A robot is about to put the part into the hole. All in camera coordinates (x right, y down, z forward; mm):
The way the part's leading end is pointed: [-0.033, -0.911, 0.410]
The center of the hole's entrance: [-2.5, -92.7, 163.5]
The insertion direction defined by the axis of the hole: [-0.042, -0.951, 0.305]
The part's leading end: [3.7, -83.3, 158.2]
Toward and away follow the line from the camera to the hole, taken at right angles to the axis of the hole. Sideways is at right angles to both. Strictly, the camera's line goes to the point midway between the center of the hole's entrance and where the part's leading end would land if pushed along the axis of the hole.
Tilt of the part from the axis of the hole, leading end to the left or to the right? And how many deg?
0°
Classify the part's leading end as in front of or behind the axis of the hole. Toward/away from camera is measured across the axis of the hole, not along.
In front
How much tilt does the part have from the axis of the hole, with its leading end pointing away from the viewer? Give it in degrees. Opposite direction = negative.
6
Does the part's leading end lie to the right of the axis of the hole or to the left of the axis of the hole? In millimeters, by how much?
Right, 6 mm
